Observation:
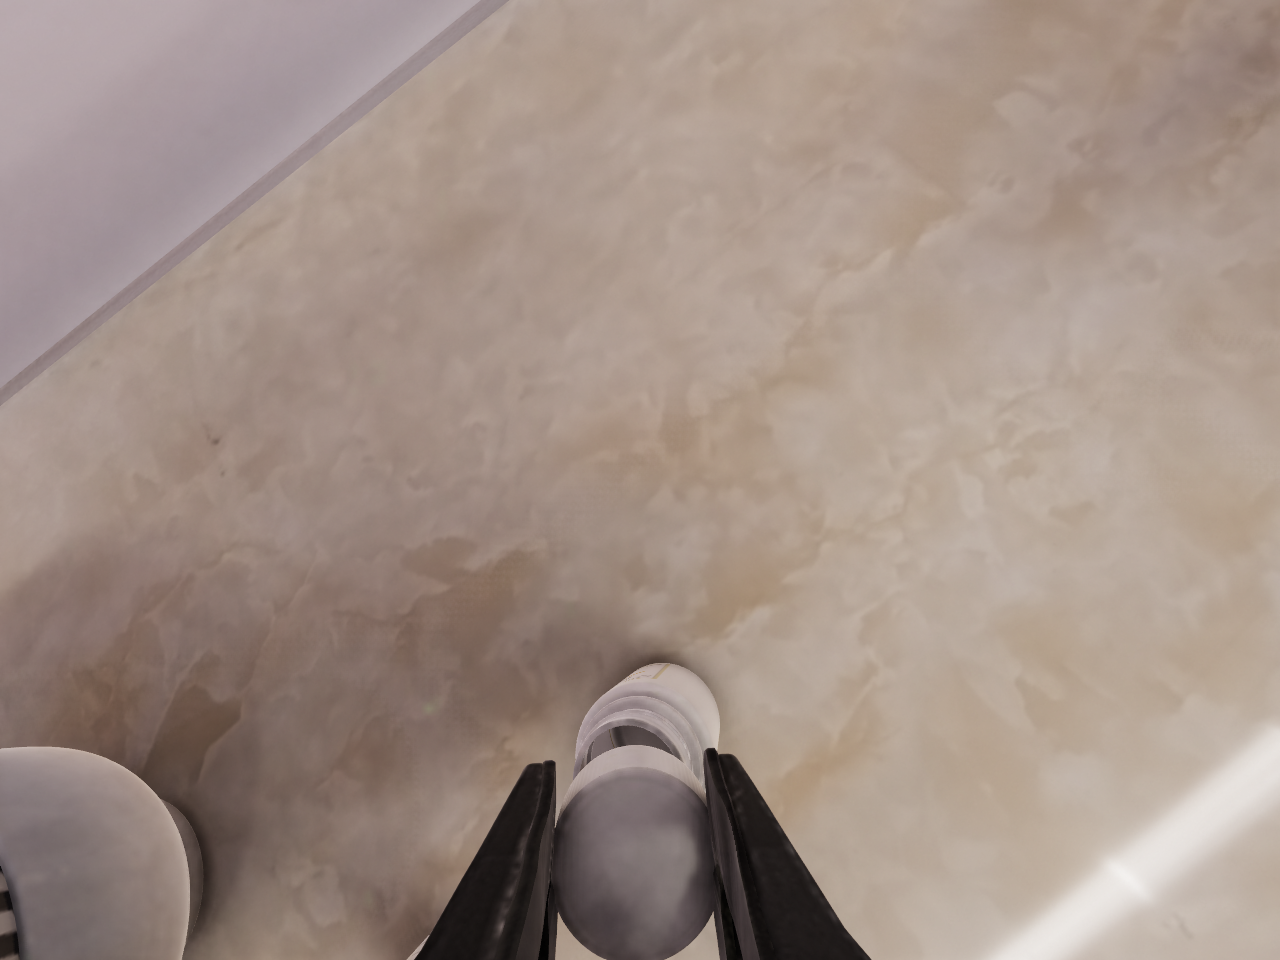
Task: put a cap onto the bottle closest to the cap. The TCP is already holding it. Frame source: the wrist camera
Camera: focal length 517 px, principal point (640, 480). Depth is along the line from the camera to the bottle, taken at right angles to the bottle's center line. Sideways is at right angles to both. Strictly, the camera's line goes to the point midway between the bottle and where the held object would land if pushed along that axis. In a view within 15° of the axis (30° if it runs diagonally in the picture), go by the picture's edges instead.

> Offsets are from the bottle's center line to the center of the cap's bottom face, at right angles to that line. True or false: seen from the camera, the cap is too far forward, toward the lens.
False
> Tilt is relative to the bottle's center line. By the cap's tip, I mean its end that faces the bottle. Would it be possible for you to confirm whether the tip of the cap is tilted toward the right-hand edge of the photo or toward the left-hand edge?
It is tilted toward the left-hand edge.
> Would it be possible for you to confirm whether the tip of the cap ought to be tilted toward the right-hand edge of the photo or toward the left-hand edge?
It ought to be tilted toward the right-hand edge.
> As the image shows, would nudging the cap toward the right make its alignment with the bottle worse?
Yes
